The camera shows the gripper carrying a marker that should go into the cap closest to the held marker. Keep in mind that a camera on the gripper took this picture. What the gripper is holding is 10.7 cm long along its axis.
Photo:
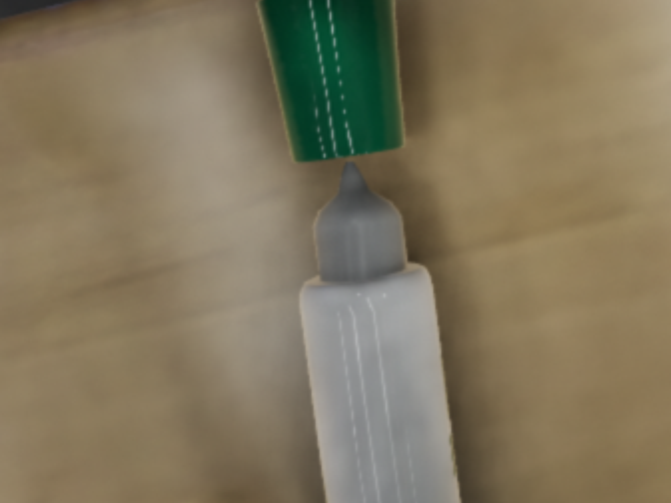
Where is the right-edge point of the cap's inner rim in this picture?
[400, 147]

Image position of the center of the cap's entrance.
[349, 154]

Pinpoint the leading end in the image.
[349, 161]

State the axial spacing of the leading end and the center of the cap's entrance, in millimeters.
1 mm

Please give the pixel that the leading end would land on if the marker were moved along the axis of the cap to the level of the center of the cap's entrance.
[348, 155]

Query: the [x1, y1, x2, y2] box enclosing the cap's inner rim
[298, 147, 400, 162]

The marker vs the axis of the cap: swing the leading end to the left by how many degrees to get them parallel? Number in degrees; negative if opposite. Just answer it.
+1.0
